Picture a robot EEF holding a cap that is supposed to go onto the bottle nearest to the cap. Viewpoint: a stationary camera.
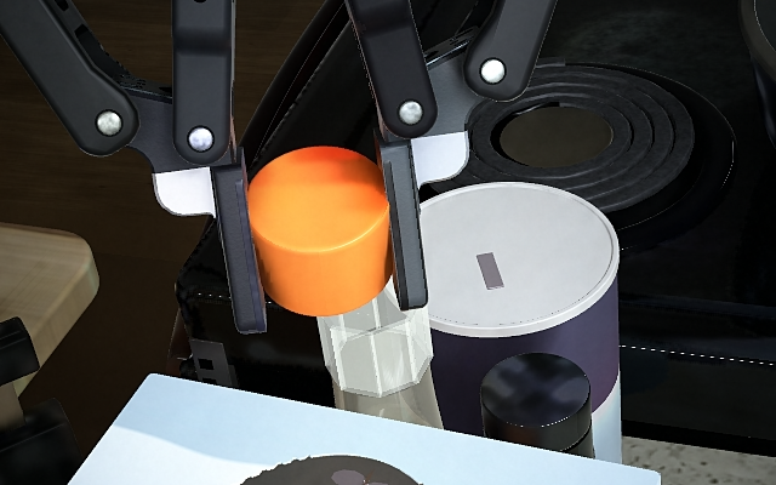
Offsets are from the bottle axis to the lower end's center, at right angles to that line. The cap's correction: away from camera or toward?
Away from the camera.

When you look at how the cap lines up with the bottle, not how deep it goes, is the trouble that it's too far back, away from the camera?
No

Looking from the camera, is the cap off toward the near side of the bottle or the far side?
Near side

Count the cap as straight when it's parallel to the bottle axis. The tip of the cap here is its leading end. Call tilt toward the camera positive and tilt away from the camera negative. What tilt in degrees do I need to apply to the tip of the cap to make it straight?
+12°

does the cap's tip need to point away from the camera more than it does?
no

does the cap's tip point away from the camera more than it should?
yes

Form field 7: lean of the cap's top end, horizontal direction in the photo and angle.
Right, 2°

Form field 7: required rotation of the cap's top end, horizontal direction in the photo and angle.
Left, 2°

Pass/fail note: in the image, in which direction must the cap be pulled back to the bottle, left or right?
Right

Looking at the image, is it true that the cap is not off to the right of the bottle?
Yes

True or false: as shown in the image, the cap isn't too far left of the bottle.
False
